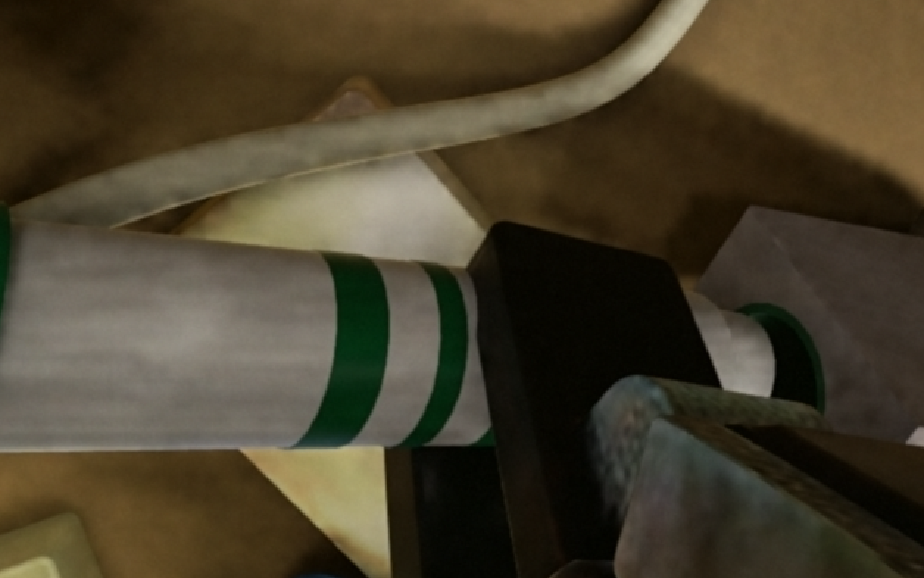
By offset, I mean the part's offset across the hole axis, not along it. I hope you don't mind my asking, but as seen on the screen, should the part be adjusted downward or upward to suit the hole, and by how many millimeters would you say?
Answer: Downward, 2.8 mm
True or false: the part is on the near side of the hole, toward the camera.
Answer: False
